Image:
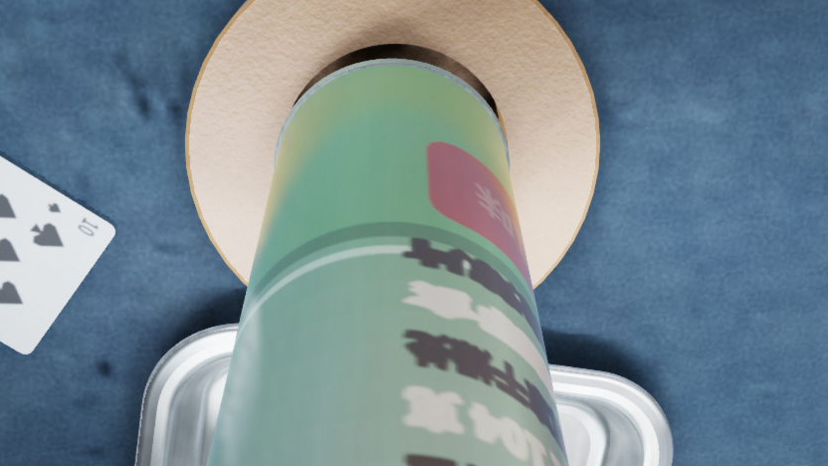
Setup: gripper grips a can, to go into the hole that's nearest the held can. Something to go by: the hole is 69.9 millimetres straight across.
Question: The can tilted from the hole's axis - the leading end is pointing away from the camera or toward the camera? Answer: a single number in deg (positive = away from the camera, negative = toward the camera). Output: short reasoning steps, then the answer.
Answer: If it were straight, the can would be seen about 17° from end-on
It's seen about 26° from end-on
Its back end leans 26 - 17 = 9° away from the camera, so its leading end points toward the camera
=> -9
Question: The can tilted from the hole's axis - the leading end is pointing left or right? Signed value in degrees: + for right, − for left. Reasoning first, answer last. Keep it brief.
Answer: Leading end at (392, 167)
50 mm back along its center line: (391, 254)
If it were straight, that would be at (395, 224)
The difference has a component of 5.9 px left
At about 3.97 px/mm, that's 5.9 / 3.97 = 1.5 mm
Its back end leans asin(1.5 / 50) = 2° that way, so its leading end points right
=> 2
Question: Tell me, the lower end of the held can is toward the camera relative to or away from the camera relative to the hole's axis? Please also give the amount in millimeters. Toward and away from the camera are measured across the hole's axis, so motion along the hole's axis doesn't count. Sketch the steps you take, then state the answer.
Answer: Leading end at (392, 167), hole at (395, 155)
Gap along the axis ≈ 17.3 mm
Pushed straight in, it lands at (391, 152)
Its miss has a component of 3.7 px toward the camera
Scale that way ≈ 3.11 px/mm
Offset = 3.7 / 3.11 = 1.2 mm
=> 1.2 mm toward
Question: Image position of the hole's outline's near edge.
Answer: (389, 43)
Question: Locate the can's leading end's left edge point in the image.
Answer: (275, 173)
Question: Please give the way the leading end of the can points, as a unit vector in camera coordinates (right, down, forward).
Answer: [-0.06, -0.45, 0.89]
